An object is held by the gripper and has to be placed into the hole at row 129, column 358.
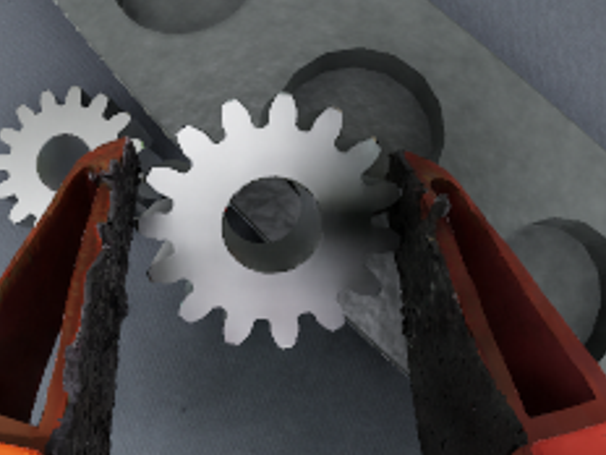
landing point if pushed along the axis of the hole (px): [267, 219]
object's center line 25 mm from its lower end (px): [272, 225]
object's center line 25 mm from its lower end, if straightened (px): [254, 187]
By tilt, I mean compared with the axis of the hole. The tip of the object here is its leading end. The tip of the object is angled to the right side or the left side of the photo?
It is angled to the left side.
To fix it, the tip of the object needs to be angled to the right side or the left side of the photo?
It needs to be angled to the right side.
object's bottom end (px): [262, 206]
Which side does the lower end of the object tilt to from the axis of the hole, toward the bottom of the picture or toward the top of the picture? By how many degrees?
up, 14°
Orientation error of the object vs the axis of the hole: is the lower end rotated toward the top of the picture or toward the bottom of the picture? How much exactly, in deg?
up, 14°
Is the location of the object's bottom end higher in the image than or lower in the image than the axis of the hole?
lower
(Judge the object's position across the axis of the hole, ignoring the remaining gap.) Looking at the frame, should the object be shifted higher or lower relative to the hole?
Higher
